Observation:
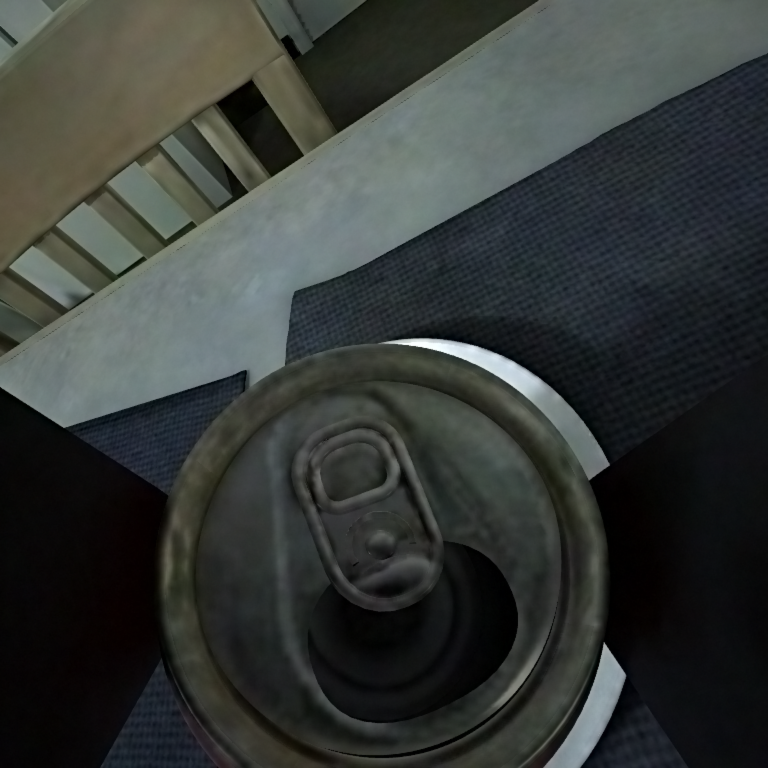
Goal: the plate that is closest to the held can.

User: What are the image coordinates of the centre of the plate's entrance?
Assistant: [373, 552]
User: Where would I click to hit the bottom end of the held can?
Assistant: [380, 603]
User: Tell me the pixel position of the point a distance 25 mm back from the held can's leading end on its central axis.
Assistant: [380, 597]
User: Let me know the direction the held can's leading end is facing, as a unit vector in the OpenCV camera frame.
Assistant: [-0.01, 0.44, 0.90]
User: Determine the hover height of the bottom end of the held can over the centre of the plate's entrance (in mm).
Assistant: 35
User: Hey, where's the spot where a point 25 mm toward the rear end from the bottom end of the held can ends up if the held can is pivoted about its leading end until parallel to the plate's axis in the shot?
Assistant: [343, 598]
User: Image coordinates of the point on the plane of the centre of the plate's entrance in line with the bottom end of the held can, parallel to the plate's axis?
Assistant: [419, 607]
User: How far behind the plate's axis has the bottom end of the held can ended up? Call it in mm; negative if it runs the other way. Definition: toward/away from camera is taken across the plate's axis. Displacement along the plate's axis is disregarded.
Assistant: -24
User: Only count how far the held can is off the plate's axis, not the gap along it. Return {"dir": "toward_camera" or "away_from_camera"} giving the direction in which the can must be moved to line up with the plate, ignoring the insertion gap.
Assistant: {"dir": "away_from_camera"}
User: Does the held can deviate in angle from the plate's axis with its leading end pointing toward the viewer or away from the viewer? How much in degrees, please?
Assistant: 25° away
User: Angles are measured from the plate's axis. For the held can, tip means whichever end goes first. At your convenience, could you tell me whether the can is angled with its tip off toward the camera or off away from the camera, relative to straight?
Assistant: Away
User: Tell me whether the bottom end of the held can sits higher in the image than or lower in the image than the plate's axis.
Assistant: lower
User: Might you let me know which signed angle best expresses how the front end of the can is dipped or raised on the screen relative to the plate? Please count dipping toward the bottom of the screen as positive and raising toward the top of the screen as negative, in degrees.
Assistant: +6°
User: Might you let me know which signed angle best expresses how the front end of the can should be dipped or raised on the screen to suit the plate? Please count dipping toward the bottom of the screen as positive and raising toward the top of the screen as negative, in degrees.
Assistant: -6°
